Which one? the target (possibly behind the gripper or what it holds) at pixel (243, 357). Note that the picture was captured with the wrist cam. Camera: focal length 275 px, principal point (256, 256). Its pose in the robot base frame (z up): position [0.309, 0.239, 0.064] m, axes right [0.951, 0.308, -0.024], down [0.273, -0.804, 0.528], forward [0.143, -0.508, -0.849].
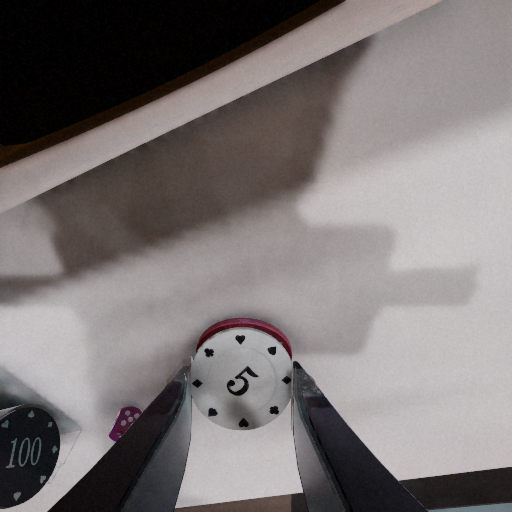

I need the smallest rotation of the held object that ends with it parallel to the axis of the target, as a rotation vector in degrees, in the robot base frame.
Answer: [26, 7, 0]

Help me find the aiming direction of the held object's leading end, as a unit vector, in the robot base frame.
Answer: [0.11, -0.44, -0.89]

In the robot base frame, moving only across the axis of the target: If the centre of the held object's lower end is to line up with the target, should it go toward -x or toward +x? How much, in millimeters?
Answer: +x, 0.3 mm

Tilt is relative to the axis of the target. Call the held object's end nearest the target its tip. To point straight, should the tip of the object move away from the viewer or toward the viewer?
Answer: toward

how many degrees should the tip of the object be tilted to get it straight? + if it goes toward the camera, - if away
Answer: +27°

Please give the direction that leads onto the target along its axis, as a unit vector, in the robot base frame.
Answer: [0.00, 0.00, -1.00]

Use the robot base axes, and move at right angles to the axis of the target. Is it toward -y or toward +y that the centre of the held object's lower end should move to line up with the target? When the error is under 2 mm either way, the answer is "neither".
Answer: neither

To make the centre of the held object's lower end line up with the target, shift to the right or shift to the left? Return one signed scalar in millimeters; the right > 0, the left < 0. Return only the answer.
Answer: +0.2
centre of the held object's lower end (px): (242, 376)
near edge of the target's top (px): (246, 322)
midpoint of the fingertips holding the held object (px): (242, 373)
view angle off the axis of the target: 52°
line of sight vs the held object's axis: 29°
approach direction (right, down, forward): [0.02, -0.53, 0.85]
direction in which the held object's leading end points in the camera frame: [-0.01, -0.09, 1.00]
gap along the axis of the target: 8.9 mm
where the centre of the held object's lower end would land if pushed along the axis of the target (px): (243, 357)
